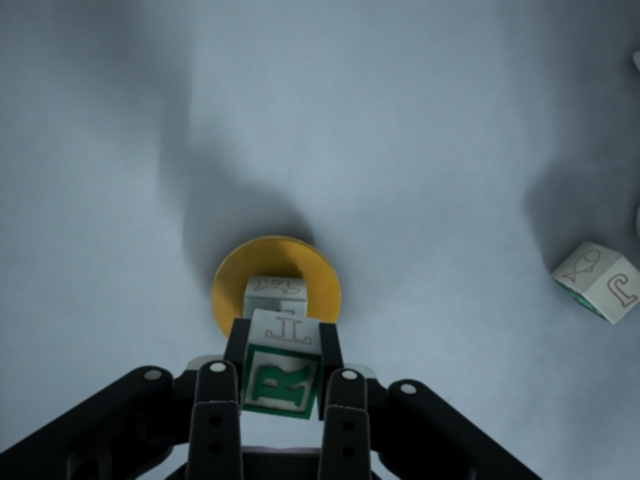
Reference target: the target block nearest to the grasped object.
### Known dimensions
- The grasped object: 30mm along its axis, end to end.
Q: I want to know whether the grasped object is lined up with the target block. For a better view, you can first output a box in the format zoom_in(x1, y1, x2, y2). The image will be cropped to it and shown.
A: zoom_in(190, 280, 360, 450)
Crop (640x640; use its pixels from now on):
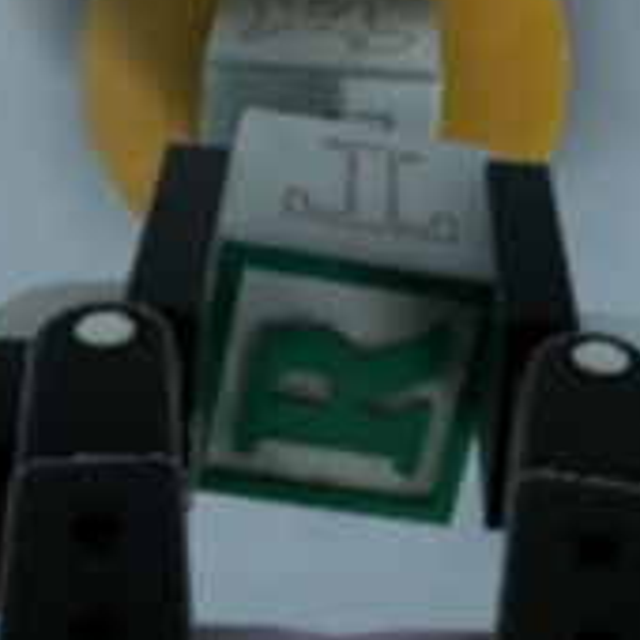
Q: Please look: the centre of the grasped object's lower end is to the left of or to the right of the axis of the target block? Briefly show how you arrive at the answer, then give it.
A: Leading end at (348, 237), target block at (316, 177)
Gap along the axis ≈ 14.5 mm
Pushed straight on, it lands at (350, 182)
Its miss has a component of 34.8 px right
Scale that way ≈ 7.83 px/mm
Offset = 34.8 / 7.83 = 4.4 mm
Answer: right
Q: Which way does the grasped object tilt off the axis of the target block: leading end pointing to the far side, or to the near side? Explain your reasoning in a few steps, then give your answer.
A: Leading end at (348, 237)
30 mm back along its center line: (340, 388)
If it were straight, that would be at (342, 380)
The difference has a component of 7.3 px to the far side
At about 8.73 px/mm, that's 7.3 / 8.73 = 0.8 mm
Its back end leans asin(0.8 / 30) = 2° that way, so its leading end points to the near side
Answer: near side
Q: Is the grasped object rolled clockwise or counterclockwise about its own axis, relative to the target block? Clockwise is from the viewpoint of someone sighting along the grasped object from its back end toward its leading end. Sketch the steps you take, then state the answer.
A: Across its leading end, its midline runs from (222, 216) to (471, 257)
Matched to the target block, that would run from (220, 230) to (474, 244)
So it's rolled about 7° clockwise
Answer: clockwise
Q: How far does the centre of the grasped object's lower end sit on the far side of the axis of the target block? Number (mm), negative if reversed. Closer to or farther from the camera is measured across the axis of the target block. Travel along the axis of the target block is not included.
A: +0.4
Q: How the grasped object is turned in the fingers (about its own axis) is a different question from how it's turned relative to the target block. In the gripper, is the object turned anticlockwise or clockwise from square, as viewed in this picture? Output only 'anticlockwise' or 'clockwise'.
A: clockwise
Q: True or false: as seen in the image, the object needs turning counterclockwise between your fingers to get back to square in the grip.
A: True
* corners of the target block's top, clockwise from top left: (201, 59), (444, 74), (425, 290), (190, 278)
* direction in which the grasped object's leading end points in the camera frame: [-0.06, -0.28, 0.96]
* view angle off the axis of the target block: 26°
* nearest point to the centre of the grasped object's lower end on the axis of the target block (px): (311, 232)
